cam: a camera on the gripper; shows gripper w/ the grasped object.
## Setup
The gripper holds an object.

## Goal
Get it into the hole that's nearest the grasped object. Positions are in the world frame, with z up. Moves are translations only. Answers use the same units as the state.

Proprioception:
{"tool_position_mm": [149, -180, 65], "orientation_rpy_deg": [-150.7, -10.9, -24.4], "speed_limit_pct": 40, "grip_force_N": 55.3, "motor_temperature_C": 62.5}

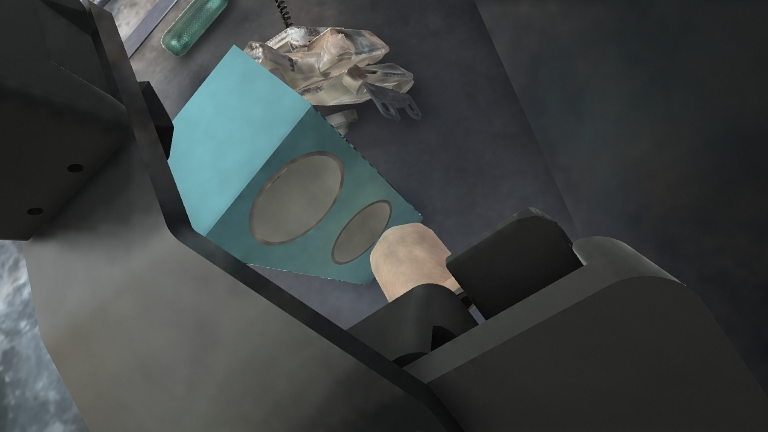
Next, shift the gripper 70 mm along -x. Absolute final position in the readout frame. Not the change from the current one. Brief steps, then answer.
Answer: Now at [149, -180, 65]
Move by [-70, 0, 0]
x: 149 - 70 = 79
y: -180 + 0 = -180
z: 65 + 0 = 65
=> [79, -180, 65]
